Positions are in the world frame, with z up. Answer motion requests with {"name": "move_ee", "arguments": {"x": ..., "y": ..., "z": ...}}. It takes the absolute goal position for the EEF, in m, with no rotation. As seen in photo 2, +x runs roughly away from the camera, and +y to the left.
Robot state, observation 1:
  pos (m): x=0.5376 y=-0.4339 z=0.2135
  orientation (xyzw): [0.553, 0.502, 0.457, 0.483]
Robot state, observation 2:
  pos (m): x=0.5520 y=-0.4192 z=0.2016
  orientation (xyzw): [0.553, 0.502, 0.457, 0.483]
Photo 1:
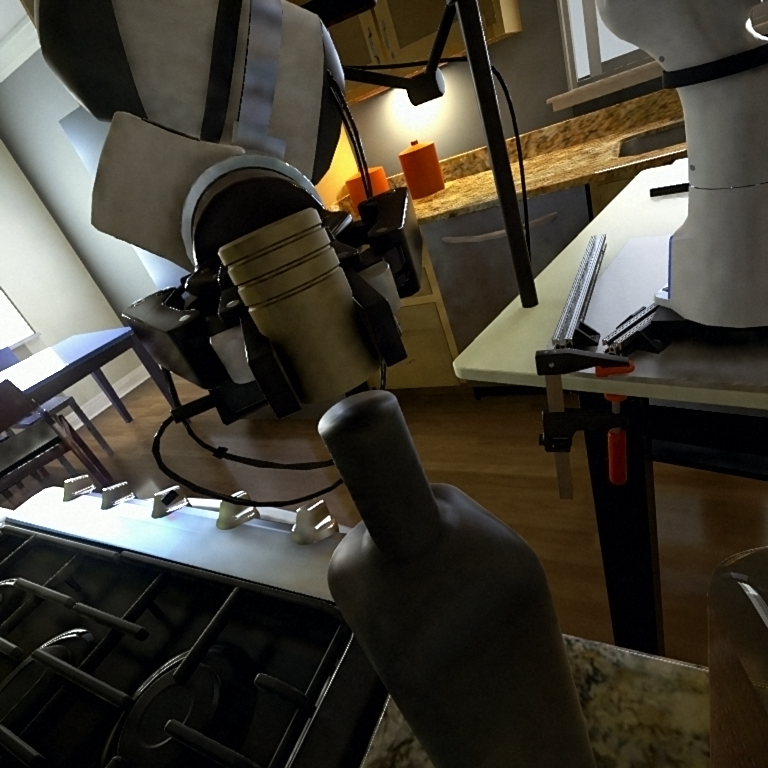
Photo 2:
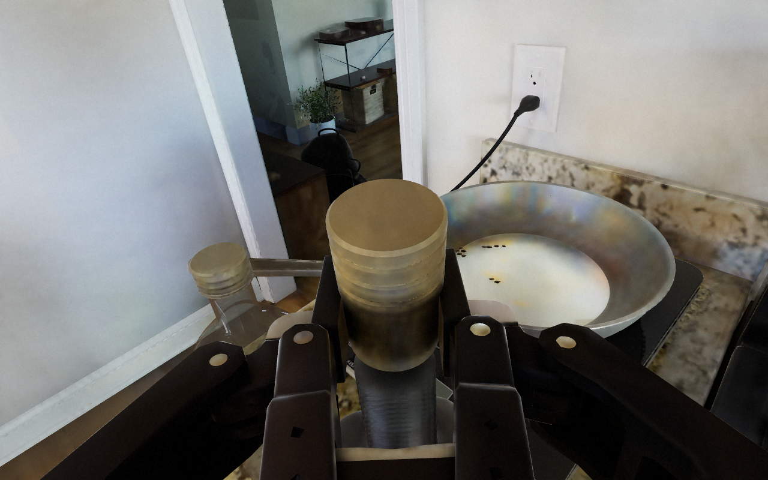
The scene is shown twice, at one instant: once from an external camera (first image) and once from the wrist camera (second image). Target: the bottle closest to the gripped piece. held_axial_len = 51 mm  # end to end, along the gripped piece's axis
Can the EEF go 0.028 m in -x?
{"name": "move_ee", "arguments": {"x": 0.5240, "y": -0.4192, "z": 0.2016}}
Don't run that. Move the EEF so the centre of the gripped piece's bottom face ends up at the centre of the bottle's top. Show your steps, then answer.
Now at x=0.5520 y=-0.4192 z=0.2016
Move by x=-0.0004 y=0.0009 z=-0.0147
x: 0.5520 - 0.0004 = 0.5516
y: -0.4192 + 0.0009 = -0.4183
z: 0.2016 - 0.0147 = 0.1869
=> {"name": "move_ee", "arguments": {"x": 0.5516, "y": -0.4183, "z": 0.1869}}
